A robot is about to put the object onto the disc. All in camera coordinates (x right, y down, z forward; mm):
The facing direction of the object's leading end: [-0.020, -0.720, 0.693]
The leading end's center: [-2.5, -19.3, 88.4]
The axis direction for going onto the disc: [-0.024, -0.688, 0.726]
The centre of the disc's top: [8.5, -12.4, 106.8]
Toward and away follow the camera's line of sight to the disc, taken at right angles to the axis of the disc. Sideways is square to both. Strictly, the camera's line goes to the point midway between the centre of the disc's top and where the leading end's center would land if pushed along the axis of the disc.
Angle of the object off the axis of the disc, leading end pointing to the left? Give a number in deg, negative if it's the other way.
0

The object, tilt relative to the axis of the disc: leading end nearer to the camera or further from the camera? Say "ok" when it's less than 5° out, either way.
ok

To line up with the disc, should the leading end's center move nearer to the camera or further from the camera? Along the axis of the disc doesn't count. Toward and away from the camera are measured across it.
further

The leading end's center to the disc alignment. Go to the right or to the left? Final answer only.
right
